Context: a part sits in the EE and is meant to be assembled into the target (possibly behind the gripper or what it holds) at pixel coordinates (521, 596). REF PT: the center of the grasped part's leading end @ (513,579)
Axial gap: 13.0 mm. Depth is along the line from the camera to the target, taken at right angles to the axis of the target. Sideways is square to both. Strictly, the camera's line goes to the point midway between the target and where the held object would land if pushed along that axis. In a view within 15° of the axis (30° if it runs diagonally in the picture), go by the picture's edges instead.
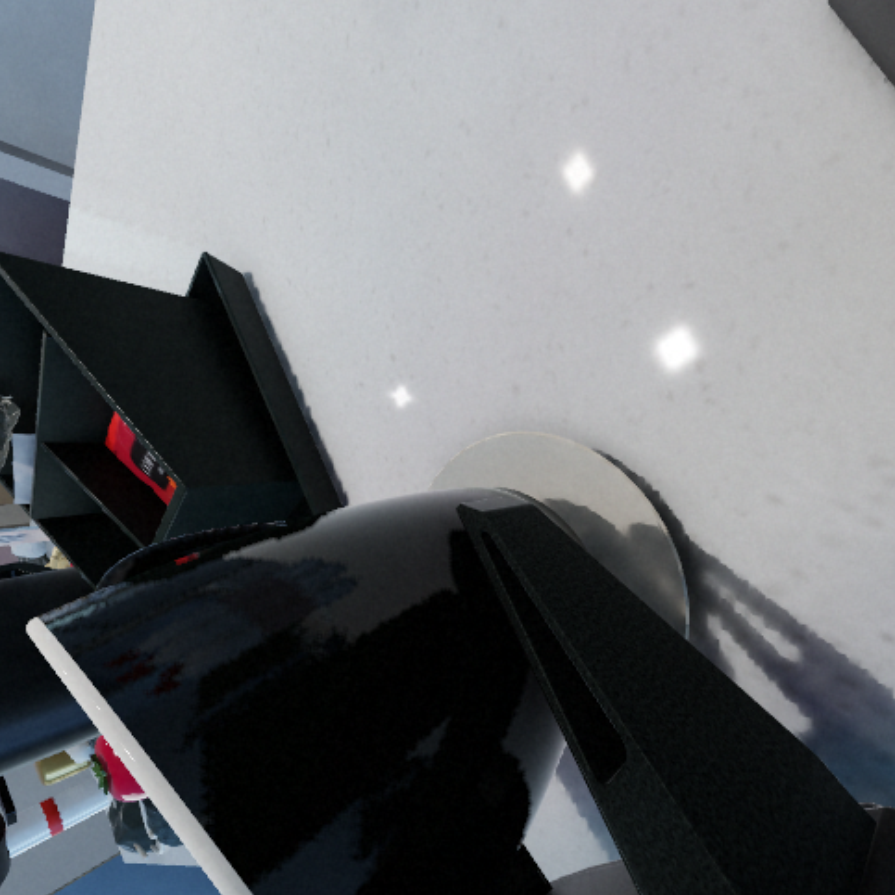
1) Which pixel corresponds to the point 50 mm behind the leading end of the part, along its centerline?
(394,679)
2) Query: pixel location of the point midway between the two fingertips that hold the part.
(425,610)
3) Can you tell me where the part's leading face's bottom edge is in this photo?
(567,658)
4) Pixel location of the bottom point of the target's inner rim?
(592,738)
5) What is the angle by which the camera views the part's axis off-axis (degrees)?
48 degrees
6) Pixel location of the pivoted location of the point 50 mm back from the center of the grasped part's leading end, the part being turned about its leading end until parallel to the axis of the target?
(390,637)
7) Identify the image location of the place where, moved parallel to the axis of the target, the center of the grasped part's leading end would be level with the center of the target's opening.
(534,569)
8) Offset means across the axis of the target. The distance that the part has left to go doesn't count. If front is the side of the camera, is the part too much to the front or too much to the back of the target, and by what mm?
Too much to the front, 10.5 mm.
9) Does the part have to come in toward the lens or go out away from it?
out
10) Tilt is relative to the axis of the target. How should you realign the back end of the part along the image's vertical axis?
Tilt it up
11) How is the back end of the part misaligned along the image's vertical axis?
Tilted down
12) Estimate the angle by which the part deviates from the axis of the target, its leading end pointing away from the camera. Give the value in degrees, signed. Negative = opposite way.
-9
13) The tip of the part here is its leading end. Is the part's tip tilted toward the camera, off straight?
Yes.
